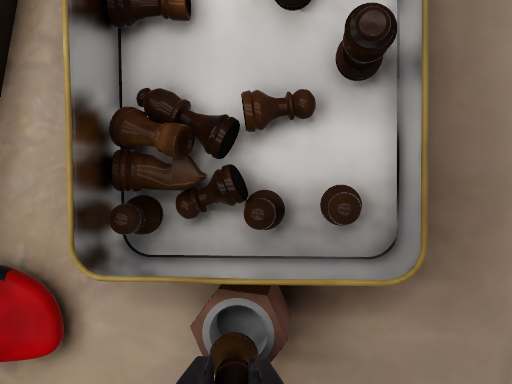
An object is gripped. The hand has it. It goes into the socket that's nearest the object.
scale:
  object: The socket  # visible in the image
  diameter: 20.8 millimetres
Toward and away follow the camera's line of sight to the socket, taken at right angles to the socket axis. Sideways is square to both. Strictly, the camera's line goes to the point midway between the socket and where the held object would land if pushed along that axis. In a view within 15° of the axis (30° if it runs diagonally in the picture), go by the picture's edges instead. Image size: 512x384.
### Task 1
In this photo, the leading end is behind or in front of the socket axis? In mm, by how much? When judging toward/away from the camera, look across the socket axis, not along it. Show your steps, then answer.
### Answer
Leading end at (233, 352), socket at (238, 334)
Gap along the axis ≈ 9.2 mm
Pushed straight in, it lands at (237, 343)
Its miss has a component of 8.6 px away from the viewer
Scale that way ≈ 2.73 px/mm
Offset = 8.6 / 2.73 = 3.2 mm
=> 3.2 mm behind

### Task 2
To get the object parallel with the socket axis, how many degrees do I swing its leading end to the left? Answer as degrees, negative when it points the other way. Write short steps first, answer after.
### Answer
Leading end at (233, 352)
20 mm back along its center line: (234, 377)
If it were straight, that would be at (223, 377)
The difference has a component of 10.4 px to the right
At about 3.38 px/mm, that's 10.4 / 3.38 = 3.1 mm
Its tail end leans asin(3.1 / 20) = 9° that way, so its leading end points to the left
=> -9
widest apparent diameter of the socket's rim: 59 px
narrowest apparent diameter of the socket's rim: 56 px
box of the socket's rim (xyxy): [209, 305, 267, 362]
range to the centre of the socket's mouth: 18.1 cm
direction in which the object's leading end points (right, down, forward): [-0.05, -0.04, 1.00]
